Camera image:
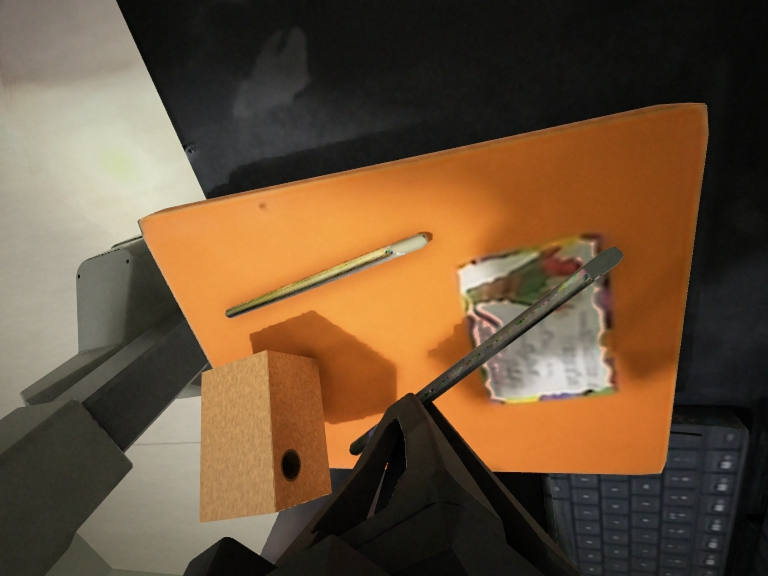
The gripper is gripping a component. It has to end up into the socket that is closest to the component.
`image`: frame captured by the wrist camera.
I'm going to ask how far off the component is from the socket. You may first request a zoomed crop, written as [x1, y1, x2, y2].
[260, 390, 390, 520]
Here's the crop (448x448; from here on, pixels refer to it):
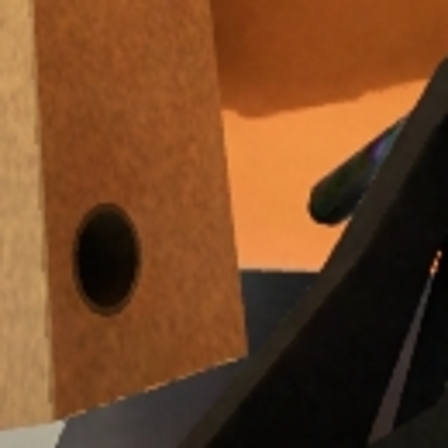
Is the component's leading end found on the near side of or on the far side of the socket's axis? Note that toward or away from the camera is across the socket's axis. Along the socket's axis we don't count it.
far side
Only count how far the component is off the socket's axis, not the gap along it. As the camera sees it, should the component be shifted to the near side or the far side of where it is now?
the near side
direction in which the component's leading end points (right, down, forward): [-0.72, 0.64, 0.27]
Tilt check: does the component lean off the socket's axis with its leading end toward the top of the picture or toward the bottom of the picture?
down
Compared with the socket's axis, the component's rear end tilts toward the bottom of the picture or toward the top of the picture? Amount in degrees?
20° up
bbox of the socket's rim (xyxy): [76, 210, 137, 308]
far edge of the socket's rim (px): [136, 252]
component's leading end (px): [316, 212]
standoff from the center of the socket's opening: 30.5 mm
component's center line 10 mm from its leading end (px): [370, 171]
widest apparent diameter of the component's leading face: 43 px
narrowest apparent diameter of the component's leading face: 24 px
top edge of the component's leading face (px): [308, 193]
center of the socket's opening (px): [107, 258]
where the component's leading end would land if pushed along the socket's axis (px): [131, 248]
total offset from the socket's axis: 5.0 mm
